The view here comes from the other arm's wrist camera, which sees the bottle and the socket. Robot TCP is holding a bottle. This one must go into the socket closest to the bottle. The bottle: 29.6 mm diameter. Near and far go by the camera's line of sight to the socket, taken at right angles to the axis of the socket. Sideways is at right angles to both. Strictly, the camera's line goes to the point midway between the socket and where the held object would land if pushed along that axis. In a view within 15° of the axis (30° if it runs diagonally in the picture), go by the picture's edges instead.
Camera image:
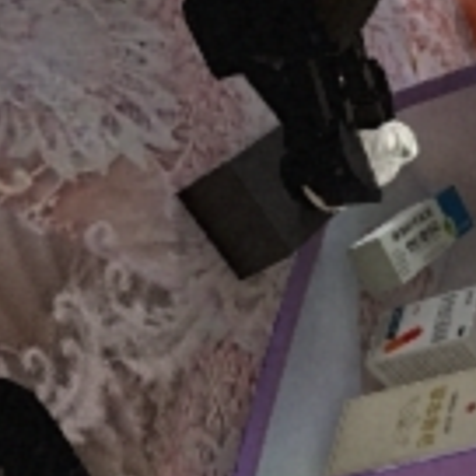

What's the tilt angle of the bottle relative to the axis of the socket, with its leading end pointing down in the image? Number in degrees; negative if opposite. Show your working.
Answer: Leading end at (321, 188)
50 mm back along its center line: (395, 143)
If it were straight, that would be at (400, 150)
The difference has a component of 8.5 px up in the image
At about 1.98 px/mm, that's 8.5 / 1.98 = 4.3 mm
Its tail end leans asin(4.3 / 50) = 5° that way, so its leading end points down in the image
So: 5
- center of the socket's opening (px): (304, 178)
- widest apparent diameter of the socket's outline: 66 px
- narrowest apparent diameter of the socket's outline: 42 px
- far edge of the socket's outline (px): (323, 169)
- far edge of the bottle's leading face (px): (336, 180)
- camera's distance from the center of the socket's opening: 48.2 cm
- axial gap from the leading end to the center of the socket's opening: 3.4 mm
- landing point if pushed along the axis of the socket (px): (316, 191)
